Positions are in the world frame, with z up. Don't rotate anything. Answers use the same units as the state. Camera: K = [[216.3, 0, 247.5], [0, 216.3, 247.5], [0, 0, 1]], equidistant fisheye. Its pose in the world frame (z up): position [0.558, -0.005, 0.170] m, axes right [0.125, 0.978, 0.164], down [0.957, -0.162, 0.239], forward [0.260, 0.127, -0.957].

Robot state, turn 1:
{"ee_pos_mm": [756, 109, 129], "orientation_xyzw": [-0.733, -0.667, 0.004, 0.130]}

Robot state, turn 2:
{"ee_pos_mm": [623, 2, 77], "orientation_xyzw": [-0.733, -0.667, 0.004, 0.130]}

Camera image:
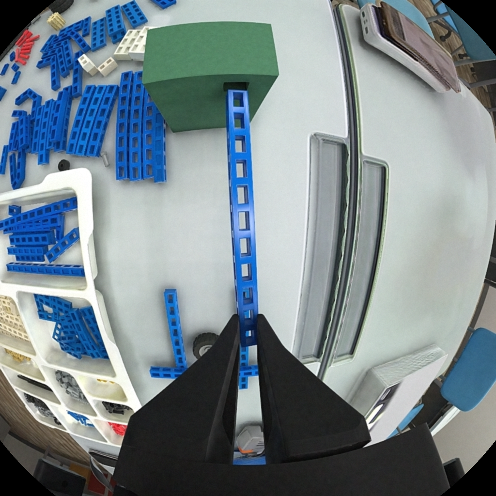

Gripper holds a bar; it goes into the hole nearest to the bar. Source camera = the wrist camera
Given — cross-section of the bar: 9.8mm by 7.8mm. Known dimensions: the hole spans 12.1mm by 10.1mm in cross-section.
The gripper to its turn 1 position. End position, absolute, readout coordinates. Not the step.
[756, 109, 129]

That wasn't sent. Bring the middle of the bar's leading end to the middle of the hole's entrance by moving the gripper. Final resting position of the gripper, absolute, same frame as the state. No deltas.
[620, 2, 79]

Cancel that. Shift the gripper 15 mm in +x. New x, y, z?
[638, 2, 77]
